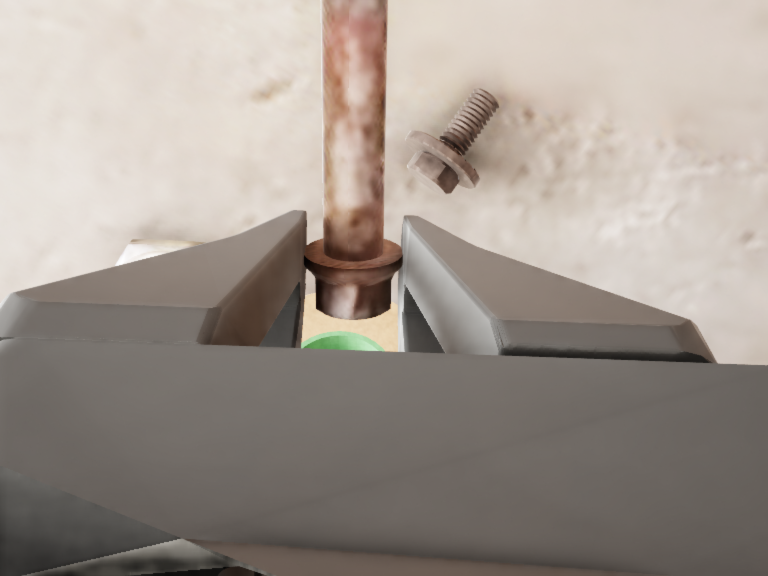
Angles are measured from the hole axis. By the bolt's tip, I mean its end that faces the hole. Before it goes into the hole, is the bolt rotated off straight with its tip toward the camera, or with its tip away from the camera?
It's rotated with its tip toward the camera.
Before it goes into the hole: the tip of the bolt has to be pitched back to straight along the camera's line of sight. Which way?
Away from the lens
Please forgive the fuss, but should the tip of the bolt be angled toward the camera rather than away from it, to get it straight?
No
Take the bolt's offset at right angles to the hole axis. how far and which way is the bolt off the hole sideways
3.2 mm right
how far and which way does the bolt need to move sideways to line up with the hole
3.2 mm left
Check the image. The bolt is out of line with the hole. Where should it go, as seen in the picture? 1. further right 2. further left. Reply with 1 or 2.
2
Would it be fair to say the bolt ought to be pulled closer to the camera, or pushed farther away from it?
pushed
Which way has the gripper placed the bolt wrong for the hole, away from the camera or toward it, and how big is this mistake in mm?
Toward the camera, 5.7 mm.
